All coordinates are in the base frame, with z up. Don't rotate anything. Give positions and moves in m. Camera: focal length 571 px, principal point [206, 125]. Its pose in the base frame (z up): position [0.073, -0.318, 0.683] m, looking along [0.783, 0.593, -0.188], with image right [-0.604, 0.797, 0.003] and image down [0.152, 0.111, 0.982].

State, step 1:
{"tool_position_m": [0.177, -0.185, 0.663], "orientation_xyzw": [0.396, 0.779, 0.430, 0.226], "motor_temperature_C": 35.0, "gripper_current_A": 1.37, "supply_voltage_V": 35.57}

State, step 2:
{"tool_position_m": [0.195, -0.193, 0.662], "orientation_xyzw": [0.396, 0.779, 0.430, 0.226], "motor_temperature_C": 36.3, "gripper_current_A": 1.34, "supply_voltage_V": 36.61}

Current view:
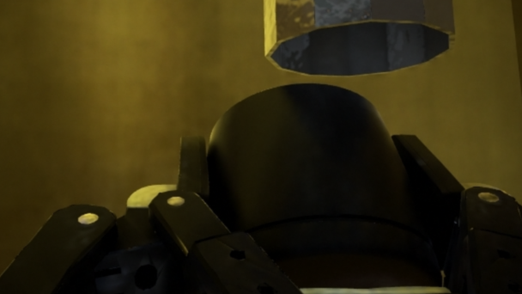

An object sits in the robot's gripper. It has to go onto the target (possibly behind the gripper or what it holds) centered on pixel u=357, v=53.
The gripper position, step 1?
[0.177, -0.185, 0.663]
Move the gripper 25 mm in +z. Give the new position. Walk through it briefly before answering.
Now at [0.195, -0.193, 0.662]
Move by [0.000, 0.000, 0.025]
x: 0.195 + 0.000 = 0.195
y: -0.193 + 0.000 = -0.193
z: 0.662 + 0.025 = 0.687
=> [0.195, -0.193, 0.687]
